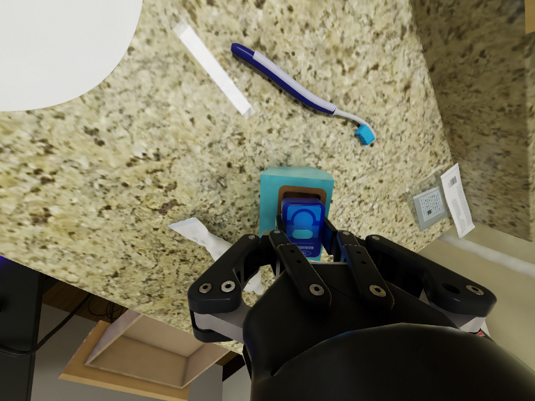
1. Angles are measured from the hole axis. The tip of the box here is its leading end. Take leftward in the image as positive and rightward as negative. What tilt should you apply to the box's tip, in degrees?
-11°

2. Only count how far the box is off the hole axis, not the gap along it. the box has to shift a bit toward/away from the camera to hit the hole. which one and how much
toward, 2.8 mm
